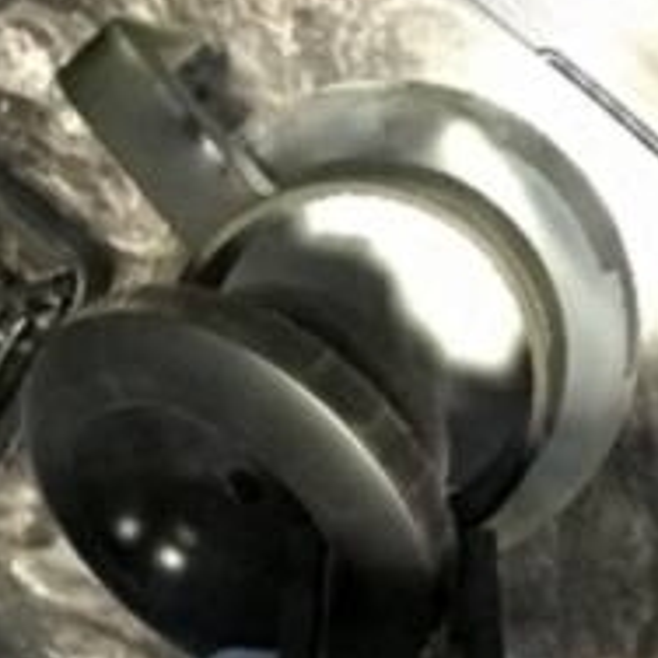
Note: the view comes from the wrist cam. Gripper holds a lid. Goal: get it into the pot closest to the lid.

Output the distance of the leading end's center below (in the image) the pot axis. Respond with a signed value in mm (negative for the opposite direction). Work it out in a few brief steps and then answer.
Leading end at (309, 415), pot at (345, 383)
Gap along the axis ≈ 33.7 mm
Pushed straight in, it lands at (338, 381)
Its miss has a component of 1.6 px toward the top of the picture
Scale that way ≈ 3.97 px/mm
Offset = 1.6 / 3.97 = 0.4 mm
=> -0.4
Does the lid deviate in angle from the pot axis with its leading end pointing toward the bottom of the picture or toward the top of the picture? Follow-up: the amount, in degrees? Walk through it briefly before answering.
Leading end at (309, 415)
30 mm back along its center line: (233, 501)
If it were straight, that would be at (275, 455)
The difference has a component of 53.9 px toward the bottom of the picture
At about 5.11 px/mm, that's 53.9 / 5.11 = 10.5 mm
Its rear end leans asin(10.5 / 30) = 20° that way, so its leading end points toward the top of the picture
=> Up, 20°
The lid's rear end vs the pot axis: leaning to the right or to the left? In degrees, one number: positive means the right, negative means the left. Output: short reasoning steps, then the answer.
Leading end at (309, 415)
30 mm back along its center line: (233, 501)
If it were straight, that would be at (275, 455)
The difference has a component of 49.1 px to the left
At about 5.19 px/mm, that's 49.1 / 5.19 = 9.5 mm
Its rear end leans asin(9.5 / 30) = 18° that way, so its leading end points to the right
=> -18
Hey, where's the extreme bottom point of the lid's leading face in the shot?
(337, 531)
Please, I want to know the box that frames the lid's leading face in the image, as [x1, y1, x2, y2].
[184, 278, 450, 534]
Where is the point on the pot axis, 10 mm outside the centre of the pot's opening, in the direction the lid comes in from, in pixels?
(338, 392)
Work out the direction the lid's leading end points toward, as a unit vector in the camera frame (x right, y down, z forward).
[0.45, -0.55, 0.71]
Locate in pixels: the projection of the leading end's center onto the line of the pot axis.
(318, 417)
